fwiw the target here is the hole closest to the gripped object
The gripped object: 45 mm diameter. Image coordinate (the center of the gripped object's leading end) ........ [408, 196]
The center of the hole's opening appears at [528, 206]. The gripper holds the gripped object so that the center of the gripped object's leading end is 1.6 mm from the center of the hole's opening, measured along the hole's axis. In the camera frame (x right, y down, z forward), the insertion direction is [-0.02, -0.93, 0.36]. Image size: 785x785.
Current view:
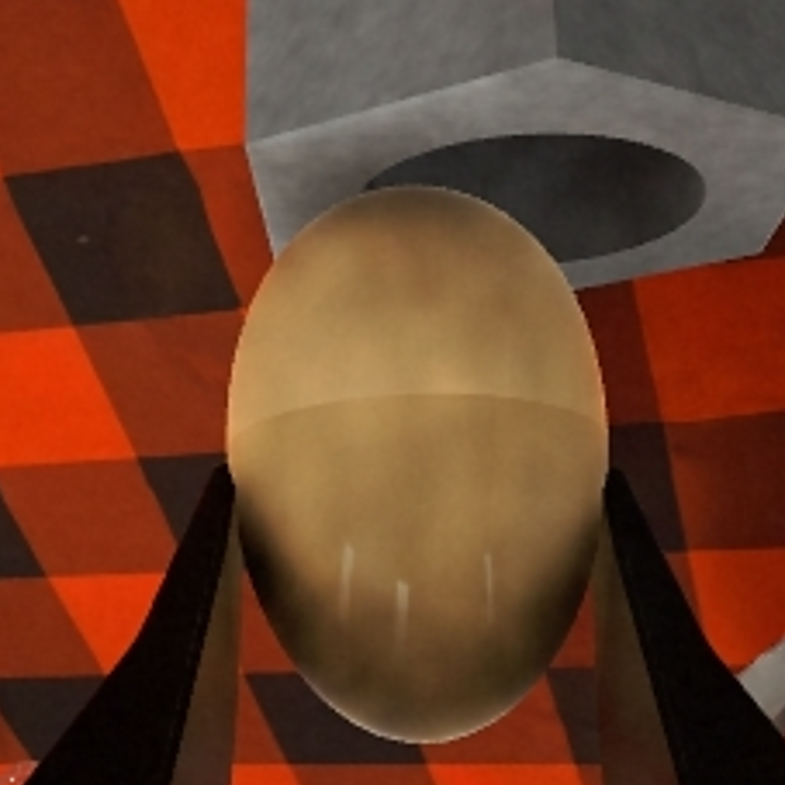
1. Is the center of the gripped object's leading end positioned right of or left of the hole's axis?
left
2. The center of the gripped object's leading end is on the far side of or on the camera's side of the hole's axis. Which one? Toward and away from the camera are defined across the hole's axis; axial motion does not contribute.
camera's side
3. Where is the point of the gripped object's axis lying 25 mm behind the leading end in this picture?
[415, 389]
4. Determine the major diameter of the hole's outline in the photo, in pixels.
352 px
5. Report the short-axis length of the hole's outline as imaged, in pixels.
131 px
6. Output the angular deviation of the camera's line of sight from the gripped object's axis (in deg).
68.2 degrees
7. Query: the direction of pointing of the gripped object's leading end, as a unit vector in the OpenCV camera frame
[-0.03, -0.94, 0.35]
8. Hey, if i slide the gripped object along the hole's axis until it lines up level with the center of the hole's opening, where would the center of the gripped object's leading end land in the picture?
[408, 184]
